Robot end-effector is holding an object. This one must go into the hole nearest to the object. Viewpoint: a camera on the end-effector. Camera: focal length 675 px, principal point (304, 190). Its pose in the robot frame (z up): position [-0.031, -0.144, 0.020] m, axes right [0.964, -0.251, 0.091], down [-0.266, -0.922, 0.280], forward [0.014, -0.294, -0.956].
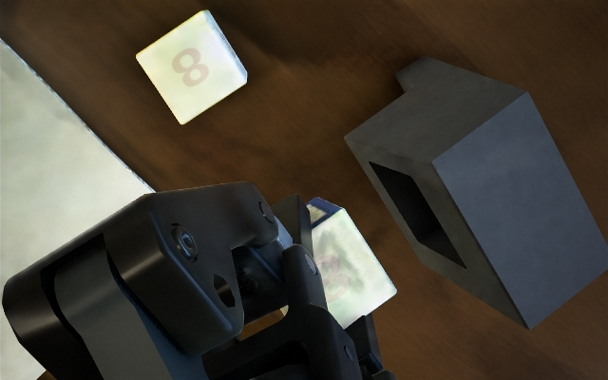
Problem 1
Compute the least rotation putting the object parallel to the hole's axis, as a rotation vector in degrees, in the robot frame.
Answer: [0, 0, 1]

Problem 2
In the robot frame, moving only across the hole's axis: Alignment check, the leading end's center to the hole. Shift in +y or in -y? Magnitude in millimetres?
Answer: 7.5 mm -y

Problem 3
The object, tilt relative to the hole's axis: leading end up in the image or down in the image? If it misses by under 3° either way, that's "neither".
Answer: neither

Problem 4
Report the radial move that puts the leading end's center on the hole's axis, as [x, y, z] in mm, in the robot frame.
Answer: [0.7, -7.5, -7.6]

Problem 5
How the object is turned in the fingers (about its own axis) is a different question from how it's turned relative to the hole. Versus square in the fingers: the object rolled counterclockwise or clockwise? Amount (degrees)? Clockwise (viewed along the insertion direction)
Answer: 9° counterclockwise

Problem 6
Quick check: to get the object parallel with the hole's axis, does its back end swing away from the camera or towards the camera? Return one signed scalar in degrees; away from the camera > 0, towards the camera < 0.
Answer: 1

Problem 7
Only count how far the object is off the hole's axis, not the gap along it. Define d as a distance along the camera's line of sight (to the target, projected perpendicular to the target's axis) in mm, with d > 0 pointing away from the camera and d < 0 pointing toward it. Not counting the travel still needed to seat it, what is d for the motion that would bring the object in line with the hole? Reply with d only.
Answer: 10.0

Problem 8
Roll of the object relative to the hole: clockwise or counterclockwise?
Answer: counterclockwise
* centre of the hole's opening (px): (415, 212)
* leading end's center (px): (355, 241)
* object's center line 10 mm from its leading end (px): (328, 260)
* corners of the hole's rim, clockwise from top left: (367, 160), (411, 176), (468, 270), (418, 241)
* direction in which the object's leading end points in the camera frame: [0.81, -0.57, 0.13]
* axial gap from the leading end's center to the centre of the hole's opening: 22.2 mm
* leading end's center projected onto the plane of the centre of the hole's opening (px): (414, 198)
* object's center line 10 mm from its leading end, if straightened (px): (329, 260)
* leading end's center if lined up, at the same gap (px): (359, 253)
